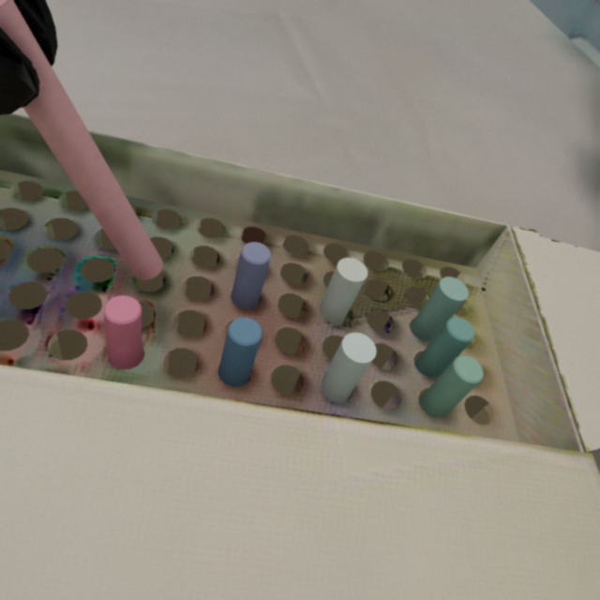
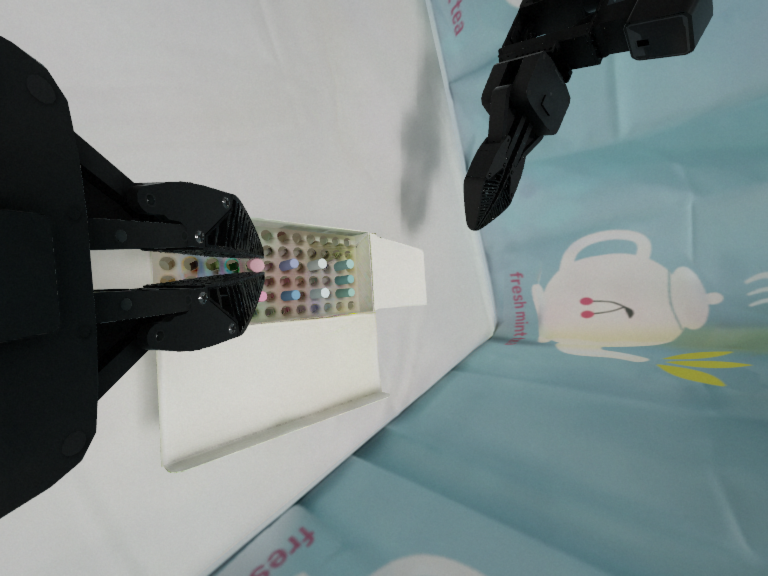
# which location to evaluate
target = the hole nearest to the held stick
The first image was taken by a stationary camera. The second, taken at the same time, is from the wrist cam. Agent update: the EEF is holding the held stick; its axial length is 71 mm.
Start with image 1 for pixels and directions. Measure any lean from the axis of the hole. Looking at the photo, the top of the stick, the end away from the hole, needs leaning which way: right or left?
right

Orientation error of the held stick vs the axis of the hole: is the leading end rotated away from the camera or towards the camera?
away

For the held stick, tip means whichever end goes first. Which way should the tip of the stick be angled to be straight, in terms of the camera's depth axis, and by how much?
Toward the camera, 3°
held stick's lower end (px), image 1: x=147, y=267
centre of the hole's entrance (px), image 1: x=148, y=279
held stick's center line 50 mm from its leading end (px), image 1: x=51, y=110
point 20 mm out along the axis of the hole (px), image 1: x=149, y=227
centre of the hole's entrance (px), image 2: x=251, y=265
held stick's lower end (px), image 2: x=252, y=264
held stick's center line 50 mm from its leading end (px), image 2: x=255, y=265
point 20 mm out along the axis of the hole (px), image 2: x=261, y=262
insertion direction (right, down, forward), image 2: [-0.69, 0.07, 0.72]
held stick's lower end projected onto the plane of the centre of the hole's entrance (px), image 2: x=250, y=265
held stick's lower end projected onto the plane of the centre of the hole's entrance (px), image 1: x=147, y=278

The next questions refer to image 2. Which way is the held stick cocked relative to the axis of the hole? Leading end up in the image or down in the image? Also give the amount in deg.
up, 1°
